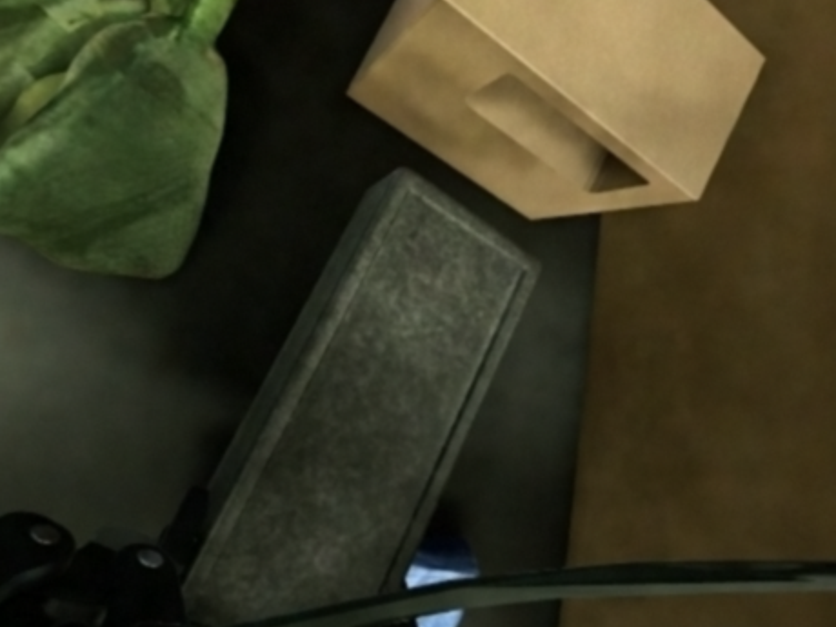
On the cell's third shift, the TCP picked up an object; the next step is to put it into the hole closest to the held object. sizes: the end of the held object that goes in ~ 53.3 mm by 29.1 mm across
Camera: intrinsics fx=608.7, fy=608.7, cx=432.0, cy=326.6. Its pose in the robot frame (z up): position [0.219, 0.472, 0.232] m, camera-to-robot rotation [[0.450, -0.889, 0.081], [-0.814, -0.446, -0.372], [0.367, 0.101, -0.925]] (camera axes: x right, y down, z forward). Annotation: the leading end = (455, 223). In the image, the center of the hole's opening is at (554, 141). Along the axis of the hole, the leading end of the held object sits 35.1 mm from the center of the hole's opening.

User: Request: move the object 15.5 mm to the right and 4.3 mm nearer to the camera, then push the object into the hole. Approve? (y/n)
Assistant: No. Swing the object's back end 8° further from the camera, pivoting on its leading end. Then make that move, and push it straight in.

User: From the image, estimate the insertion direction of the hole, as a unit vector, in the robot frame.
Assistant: [1.00, 0.00, 0.00]

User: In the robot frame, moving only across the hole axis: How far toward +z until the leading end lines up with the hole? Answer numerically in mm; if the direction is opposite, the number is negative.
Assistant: 9.8

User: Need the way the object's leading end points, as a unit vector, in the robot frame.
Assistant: [0.99, -0.03, -0.14]

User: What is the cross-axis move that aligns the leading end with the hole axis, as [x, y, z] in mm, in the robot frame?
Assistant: [0.0, -12.8, 9.8]

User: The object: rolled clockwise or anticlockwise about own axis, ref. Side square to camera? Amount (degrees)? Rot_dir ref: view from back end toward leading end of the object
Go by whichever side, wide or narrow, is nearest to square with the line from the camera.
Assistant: clockwise, 20°

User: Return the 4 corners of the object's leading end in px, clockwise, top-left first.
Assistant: (368, 186), (404, 162), (545, 261), (495, 271)

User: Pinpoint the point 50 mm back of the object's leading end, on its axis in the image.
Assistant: (384, 370)

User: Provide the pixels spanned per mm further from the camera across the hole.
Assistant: 1.5

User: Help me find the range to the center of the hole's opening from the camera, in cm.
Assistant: 19.6 cm

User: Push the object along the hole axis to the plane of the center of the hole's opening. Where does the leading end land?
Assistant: (506, 123)

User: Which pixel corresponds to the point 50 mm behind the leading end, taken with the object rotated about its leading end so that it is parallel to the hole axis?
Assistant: (380, 370)
